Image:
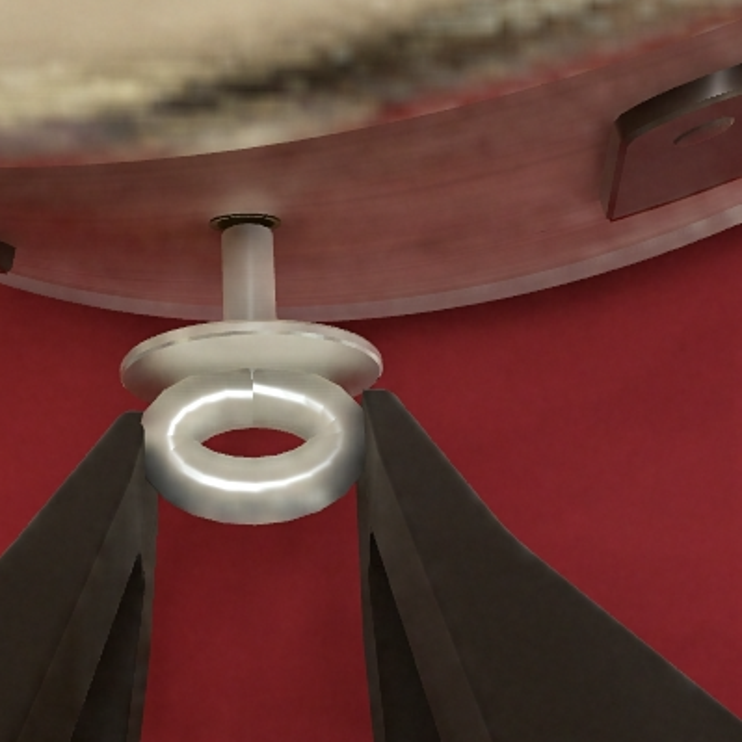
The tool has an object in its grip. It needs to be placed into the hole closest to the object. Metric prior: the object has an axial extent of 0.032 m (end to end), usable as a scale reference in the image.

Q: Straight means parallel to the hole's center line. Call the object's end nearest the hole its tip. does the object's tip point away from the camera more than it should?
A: yes
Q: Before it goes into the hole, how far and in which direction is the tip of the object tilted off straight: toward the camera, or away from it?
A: 13° away from the camera
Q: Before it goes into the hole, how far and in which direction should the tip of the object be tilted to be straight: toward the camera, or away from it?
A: 13° toward the camera
